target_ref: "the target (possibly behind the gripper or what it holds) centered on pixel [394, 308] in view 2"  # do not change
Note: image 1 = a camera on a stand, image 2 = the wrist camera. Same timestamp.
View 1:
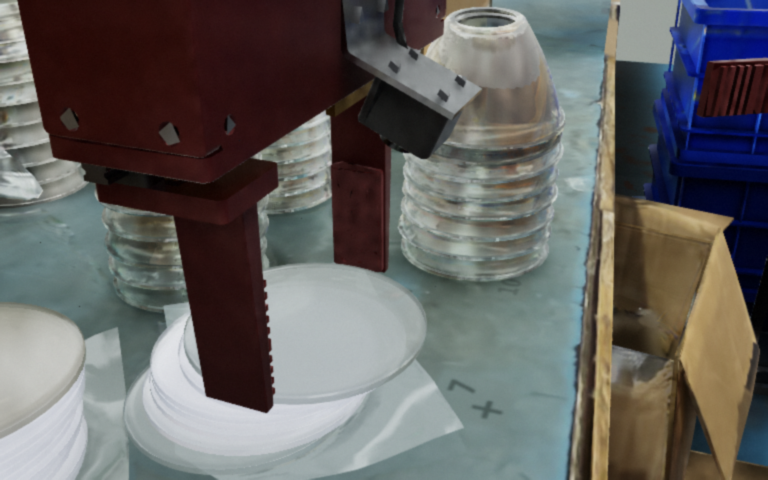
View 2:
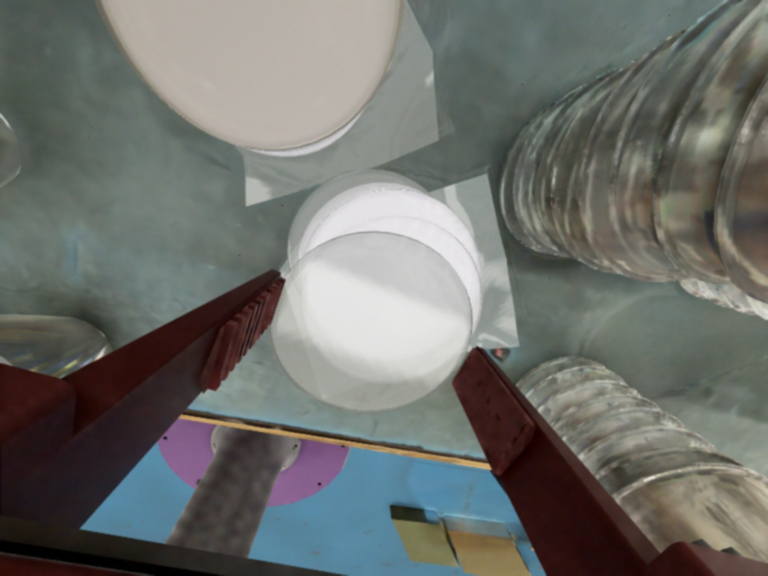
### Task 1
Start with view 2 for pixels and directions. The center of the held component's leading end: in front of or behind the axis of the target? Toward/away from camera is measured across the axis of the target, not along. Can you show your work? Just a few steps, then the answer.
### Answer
View 2: leading end at [372, 331], target at [394, 308]
View 1: leading end at [306, 327], target at [292, 335]
Let g be the gap along the axis, d the offset away from view 2's camera, and s the offset to the right in view 2
s ≈ -11.1 mm
In view 2 it looks 7.0 mm out along the axis: 0.39 g + 0.91 d + 0.11 s = 7.0
In view 1 it looks 2.4 mm out along the axis: 0.84 g + 0.01 d + 0.54 s = 2.4
Solving: g = 9.9 mm, d = 4.8 mm
Final answer: Behind
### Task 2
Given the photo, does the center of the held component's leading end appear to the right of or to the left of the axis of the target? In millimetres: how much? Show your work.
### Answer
Leading end at [372, 331], target at [394, 308]
Gap along the axis ≈ 9.9 mm
Pushed straight on, it lands at [372, 321]
Its miss has a component of 23.6 px to the left
Scale that way ≈ 2.13 px/mm
Offset = 23.6 / 2.13 = 11.1 mm
Final answer: 11.1 mm left
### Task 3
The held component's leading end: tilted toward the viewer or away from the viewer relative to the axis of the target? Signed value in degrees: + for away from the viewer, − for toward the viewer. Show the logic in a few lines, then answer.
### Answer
Leading end at [372, 331]
10 mm back along its center line: [373, 343]
If it were straight, that would be at [373, 342]
The difference has a component of 0.1 px away from the viewer
At about 2.22 px/mm, that's 0.1 / 2.22 = 0.0 mm
Its rear end leans asin(0.0 / 10) = 0° that way
Final answer: 0
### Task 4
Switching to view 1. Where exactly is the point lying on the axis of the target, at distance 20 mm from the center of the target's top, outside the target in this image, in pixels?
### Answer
[289, 288]
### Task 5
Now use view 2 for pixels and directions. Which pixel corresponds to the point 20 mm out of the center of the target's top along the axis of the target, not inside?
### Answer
[399, 327]
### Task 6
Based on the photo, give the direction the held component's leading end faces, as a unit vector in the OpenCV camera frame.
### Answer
[-0.06, -0.31, 0.95]
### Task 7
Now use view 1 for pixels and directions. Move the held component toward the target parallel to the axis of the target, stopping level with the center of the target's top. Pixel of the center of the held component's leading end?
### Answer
[307, 350]
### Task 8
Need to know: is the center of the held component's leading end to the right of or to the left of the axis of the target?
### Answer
Right
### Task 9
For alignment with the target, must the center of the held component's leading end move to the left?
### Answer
Yes
